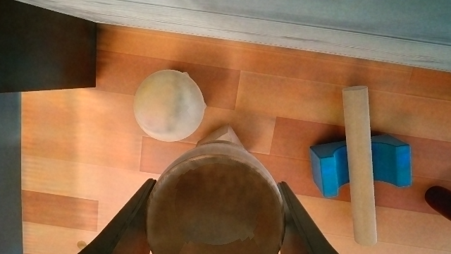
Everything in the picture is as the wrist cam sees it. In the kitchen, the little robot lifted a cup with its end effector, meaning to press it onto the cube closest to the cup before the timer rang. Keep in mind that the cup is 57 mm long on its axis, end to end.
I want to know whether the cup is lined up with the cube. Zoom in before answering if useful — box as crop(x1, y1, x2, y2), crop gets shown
crop(90, 4, 340, 254)
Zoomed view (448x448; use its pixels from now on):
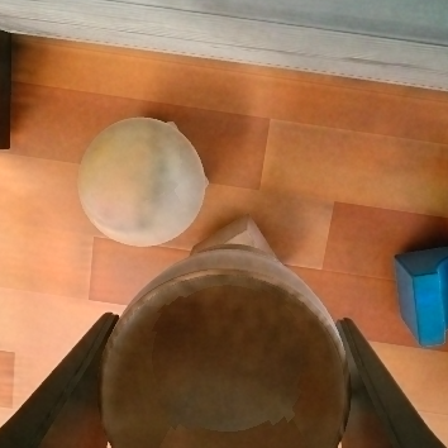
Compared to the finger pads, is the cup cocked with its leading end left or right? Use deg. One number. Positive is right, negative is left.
0
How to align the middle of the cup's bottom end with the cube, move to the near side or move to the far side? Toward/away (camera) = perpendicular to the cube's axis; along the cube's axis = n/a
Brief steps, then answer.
Leading end at (231, 312), cube at (235, 281)
Gap along the axis ≈ 41.9 mm
Pushed straight on, it lands at (237, 267)
Its miss has a component of 13.6 px to the near side
Scale that way ≈ 2.55 px/mm
Offset = 13.6 / 2.55 = 5.3 mm
Answer: Far side
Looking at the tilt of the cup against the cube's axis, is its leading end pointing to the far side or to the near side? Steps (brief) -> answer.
If it were straight, the cup would be seen about 23° from end-on
It's seen about 15° from end-on
Its tail end leans 23 - 15 = 8° to the near side, so its leading end points to the far side
Answer: Far side
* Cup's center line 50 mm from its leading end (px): (225, 379)
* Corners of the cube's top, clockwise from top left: (182, 267), (247, 229), (287, 295), (223, 330)
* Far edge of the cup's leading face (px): (223, 379)
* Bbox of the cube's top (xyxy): [182, 229, 287, 330]
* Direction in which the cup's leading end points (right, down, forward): [0.00, -0.09, 1.00]
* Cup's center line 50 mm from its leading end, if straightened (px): (218, 412)
